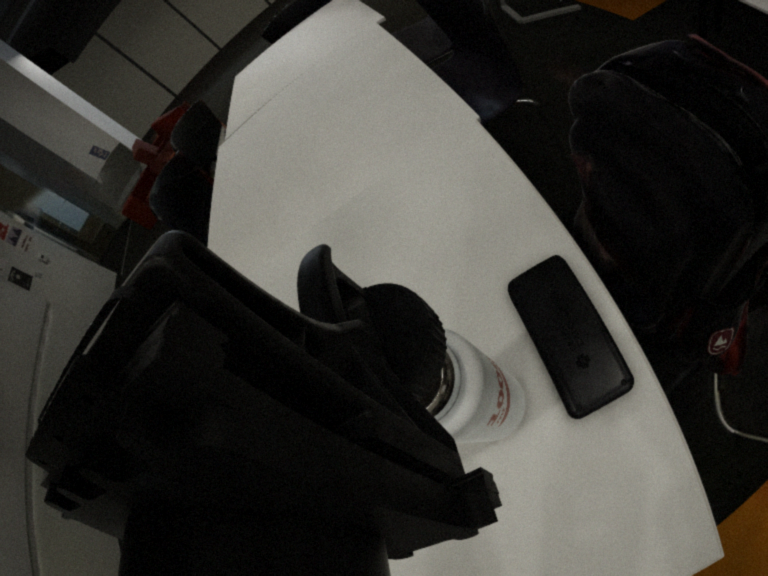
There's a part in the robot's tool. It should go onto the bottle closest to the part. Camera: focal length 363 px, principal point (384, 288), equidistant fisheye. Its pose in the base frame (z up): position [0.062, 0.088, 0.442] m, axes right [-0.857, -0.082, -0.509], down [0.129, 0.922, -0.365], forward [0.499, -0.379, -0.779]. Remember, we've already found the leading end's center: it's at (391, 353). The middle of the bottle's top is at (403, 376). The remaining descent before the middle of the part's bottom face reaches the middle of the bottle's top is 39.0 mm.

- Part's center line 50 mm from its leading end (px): (335, 321)
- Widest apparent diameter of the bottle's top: 86 px
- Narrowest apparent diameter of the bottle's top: 75 px
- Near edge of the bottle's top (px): (440, 390)
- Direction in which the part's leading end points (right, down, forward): [0.52, 0.43, 0.74]
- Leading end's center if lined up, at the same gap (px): (371, 364)
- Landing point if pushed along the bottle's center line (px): (420, 366)
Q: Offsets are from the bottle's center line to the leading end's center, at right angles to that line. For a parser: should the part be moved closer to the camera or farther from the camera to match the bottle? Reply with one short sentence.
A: It should be moved farther from the camera.
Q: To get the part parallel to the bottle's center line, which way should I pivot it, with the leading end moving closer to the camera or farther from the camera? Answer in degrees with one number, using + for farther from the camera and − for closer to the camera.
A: 3
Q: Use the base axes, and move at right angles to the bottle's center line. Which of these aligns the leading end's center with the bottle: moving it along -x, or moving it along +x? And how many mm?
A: +x, 12 mm
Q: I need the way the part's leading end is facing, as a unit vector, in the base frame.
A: [-0.02, 0.08, -1.00]
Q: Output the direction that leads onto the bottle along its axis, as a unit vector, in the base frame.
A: [0.00, 0.00, -1.00]
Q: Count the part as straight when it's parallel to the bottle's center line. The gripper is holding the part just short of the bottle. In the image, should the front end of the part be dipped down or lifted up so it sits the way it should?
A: up
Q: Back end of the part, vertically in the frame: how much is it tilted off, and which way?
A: 4°, up
